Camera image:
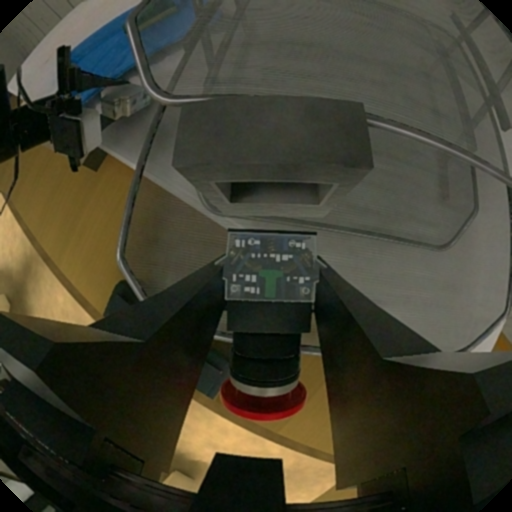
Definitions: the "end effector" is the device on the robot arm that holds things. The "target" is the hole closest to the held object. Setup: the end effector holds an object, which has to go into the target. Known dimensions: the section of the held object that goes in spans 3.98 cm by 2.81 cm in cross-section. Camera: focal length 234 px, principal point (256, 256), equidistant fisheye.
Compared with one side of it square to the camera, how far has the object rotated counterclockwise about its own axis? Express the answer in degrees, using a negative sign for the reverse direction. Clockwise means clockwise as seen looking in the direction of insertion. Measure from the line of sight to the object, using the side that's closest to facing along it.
-4
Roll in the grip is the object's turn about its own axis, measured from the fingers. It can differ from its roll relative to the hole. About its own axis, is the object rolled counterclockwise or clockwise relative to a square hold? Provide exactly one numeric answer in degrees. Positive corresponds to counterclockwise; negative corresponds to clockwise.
-4
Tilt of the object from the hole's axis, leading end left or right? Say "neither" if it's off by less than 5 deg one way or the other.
neither
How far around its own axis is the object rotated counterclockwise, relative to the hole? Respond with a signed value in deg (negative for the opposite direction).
-5
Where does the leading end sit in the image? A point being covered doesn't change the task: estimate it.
(270, 234)
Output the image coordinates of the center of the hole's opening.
(274, 194)
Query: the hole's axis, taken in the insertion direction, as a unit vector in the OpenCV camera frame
[0.03, -1.00, 0.03]
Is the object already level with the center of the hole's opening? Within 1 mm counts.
No
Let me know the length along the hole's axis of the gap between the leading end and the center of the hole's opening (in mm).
17 mm
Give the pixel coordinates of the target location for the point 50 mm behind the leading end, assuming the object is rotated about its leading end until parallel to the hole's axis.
(266, 353)
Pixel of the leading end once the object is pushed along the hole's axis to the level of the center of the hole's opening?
(271, 193)
